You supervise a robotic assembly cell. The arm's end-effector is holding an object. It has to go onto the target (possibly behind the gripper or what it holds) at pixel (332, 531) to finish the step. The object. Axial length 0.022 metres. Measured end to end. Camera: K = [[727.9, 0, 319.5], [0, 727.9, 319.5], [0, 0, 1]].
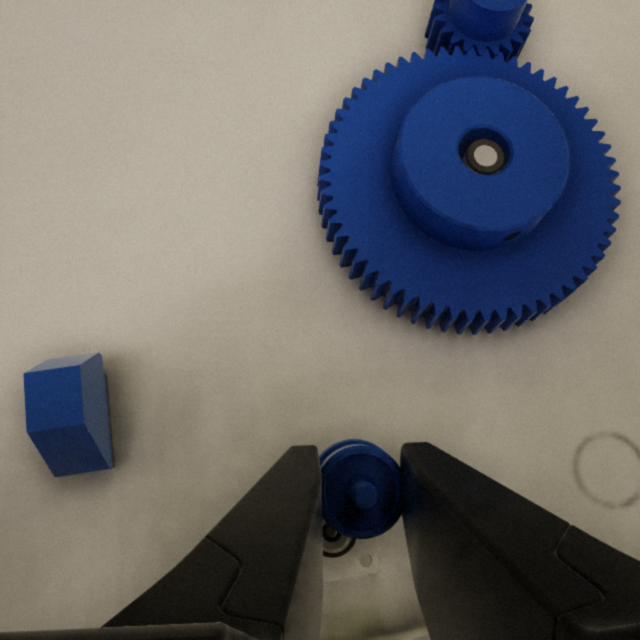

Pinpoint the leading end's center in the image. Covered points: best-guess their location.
(353, 483)
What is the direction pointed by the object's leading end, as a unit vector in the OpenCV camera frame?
[-0.04, 0.14, 0.99]
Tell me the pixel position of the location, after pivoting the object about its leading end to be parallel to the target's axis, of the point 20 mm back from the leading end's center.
(367, 473)
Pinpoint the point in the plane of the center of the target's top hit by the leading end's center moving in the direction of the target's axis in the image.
(351, 484)
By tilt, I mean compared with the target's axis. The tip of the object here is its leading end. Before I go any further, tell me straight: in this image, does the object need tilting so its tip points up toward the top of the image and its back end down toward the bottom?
No
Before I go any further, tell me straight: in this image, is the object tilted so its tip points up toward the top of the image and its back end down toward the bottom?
Yes
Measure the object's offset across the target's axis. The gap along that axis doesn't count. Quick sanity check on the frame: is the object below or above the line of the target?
Above
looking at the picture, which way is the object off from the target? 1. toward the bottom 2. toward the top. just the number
2
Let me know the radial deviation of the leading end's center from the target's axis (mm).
8.4 mm
